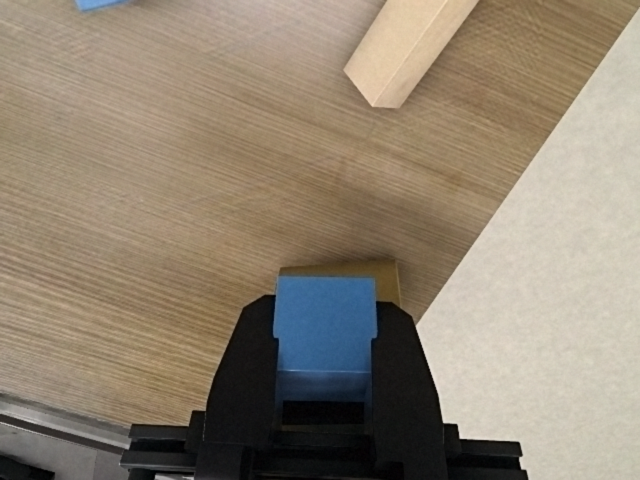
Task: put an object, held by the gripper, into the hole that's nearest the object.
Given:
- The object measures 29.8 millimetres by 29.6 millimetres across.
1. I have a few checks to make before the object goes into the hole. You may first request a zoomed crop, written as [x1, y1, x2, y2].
[210, 240, 420, 450]
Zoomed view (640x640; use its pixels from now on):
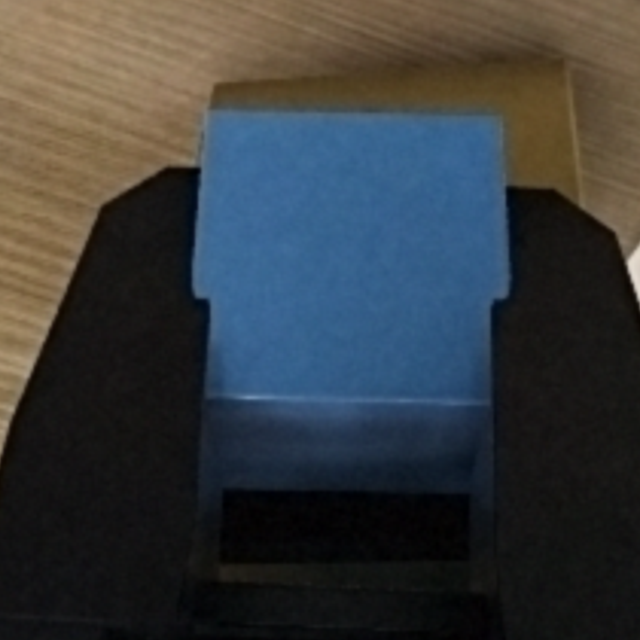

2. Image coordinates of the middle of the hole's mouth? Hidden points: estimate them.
[329, 414]

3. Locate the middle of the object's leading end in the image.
[348, 357]

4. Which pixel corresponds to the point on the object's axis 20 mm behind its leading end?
[350, 288]

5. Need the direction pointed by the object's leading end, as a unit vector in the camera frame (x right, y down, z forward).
[0.00, 0.57, 0.82]

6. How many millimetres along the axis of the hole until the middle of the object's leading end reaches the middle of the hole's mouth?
9.7 mm

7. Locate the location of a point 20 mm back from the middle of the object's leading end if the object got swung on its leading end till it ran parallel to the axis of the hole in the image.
[322, 224]

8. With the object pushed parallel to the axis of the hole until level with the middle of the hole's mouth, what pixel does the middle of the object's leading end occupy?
[360, 415]

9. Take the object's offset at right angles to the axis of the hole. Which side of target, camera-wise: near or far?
Near.

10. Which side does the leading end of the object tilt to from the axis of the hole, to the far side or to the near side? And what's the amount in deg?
24.4° to the far side

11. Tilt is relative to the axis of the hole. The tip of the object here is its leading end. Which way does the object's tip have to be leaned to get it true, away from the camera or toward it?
Toward

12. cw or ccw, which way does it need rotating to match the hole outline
cw

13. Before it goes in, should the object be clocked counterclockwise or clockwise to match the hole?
clockwise

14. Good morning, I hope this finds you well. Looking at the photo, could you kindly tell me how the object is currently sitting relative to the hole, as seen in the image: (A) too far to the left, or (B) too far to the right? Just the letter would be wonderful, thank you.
B
